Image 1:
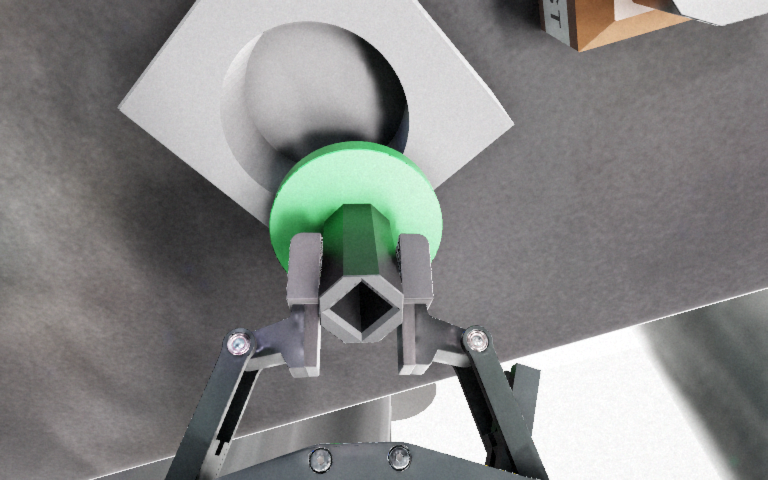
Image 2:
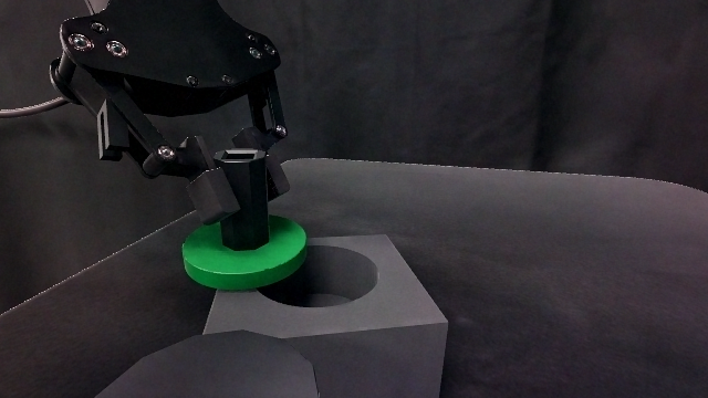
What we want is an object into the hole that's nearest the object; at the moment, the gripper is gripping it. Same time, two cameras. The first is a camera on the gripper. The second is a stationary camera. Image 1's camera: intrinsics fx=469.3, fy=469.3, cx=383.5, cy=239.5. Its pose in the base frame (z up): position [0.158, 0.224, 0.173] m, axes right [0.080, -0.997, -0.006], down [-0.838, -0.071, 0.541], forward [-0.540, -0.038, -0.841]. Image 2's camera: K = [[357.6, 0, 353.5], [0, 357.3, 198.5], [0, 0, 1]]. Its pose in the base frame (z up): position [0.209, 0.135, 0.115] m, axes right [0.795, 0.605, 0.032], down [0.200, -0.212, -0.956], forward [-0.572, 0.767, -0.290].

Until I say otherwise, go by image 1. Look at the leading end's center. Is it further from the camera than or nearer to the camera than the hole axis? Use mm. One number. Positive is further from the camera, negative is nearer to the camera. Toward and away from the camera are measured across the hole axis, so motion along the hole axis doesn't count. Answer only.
+27.7
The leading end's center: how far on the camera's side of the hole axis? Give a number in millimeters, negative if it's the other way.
-27.7
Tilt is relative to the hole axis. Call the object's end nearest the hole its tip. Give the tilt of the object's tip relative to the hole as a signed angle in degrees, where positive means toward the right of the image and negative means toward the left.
-4°
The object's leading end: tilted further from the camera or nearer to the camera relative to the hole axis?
further
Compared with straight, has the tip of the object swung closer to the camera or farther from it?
farther
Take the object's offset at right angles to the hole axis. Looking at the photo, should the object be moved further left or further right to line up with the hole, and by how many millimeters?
Further left, 18.8 mm
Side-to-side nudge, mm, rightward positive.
-18.8 mm
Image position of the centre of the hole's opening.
(315, 123)
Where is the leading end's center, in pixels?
(356, 221)
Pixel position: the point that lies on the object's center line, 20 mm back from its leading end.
(358, 252)
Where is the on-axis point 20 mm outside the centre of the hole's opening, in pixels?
(305, 149)
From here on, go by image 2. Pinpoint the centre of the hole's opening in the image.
(316, 271)
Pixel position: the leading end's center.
(248, 254)
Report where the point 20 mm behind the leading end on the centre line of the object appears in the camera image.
(245, 215)
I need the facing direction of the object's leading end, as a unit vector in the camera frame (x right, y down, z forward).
[-0.05, 0.92, 0.39]
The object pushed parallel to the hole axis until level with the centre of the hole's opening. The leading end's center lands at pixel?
(248, 261)
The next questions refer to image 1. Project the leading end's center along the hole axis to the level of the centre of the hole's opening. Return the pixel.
(357, 215)
